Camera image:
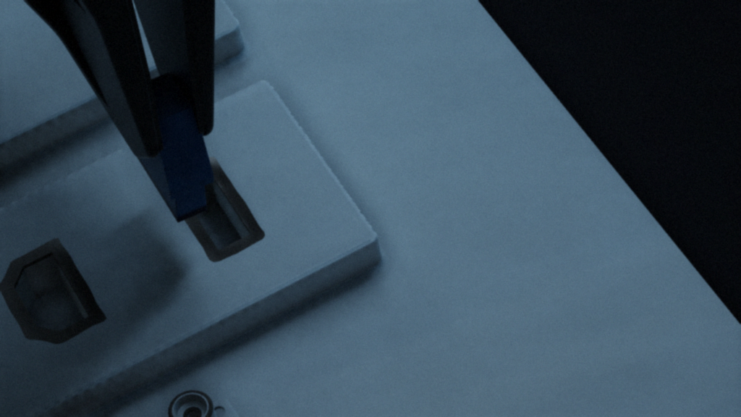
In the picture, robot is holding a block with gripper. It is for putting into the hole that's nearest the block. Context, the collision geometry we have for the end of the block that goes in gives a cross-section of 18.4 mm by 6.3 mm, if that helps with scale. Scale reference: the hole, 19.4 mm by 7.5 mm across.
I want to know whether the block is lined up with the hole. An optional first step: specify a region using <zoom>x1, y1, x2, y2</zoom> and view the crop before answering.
<zoom>90, 40, 390, 340</zoom>
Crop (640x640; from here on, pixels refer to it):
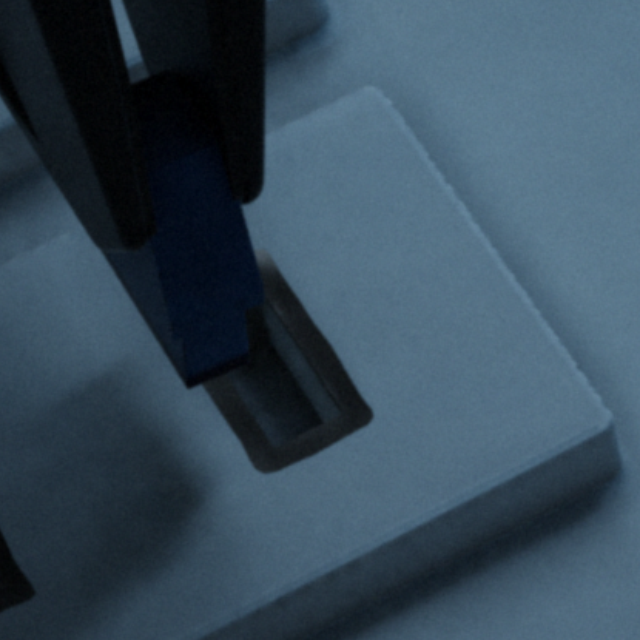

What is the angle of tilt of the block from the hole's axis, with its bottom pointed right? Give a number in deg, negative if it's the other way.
-7

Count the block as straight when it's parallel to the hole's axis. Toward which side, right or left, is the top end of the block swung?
right

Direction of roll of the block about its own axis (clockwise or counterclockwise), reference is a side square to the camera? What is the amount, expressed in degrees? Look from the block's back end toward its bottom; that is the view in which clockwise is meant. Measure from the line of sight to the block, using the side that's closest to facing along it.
counterclockwise, 21 deg

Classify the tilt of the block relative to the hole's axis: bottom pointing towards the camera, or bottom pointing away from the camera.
away

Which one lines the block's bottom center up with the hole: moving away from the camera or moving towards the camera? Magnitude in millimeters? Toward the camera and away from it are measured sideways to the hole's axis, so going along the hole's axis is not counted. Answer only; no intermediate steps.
away, 1 mm

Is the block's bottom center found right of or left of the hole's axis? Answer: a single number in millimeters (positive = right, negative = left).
-6

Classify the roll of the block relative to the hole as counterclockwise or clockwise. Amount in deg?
0 deg
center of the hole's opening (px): (263, 361)
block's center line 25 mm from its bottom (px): (156, 133)
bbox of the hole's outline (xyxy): [184, 275, 344, 449]
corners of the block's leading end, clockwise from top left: (100, 249), (161, 224), (249, 362), (187, 389)
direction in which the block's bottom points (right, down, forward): [0.00, 0.60, 0.80]
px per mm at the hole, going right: 10.6
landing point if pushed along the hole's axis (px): (198, 386)
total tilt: 7 deg
